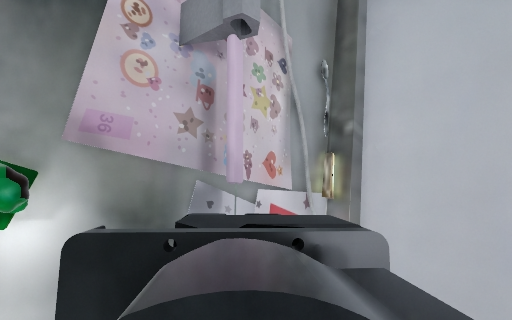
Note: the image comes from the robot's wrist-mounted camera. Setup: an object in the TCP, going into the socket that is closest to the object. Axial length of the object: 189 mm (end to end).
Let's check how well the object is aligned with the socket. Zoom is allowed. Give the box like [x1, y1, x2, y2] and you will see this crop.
[190, 0, 290, 100]
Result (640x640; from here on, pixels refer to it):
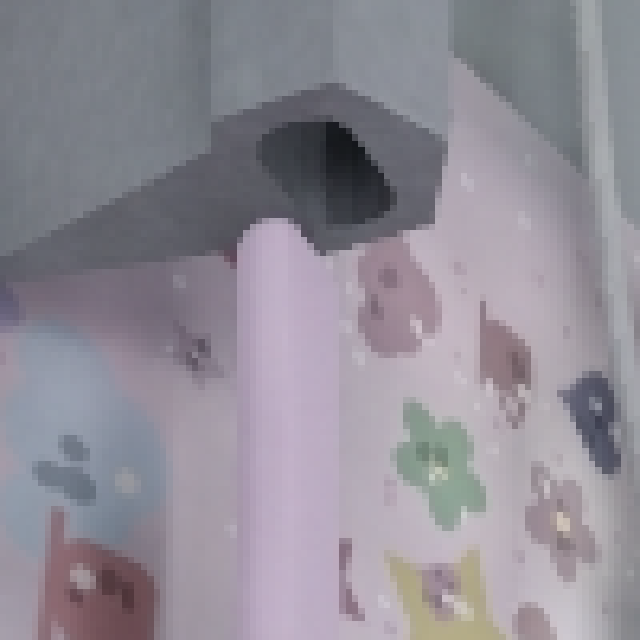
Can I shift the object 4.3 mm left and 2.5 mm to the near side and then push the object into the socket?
Not yet. That move goes the wrong way. Move the object 4.3 mm right and 2.5 mm to the near side. Then push it straight in.
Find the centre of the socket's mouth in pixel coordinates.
(327, 175)
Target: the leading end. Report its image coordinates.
(290, 249)
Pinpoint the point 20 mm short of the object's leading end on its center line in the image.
(288, 408)
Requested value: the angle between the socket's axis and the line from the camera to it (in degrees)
54
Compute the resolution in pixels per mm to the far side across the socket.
5.7
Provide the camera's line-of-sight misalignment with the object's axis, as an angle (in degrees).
55
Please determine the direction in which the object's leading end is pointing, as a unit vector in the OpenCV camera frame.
[0.00, -0.99, 0.14]
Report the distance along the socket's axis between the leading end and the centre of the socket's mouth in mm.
7.7 mm
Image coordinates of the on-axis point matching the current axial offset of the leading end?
(326, 237)
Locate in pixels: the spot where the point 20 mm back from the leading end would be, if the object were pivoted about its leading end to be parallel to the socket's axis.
(287, 411)
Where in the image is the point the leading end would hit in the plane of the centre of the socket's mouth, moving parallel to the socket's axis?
(290, 188)
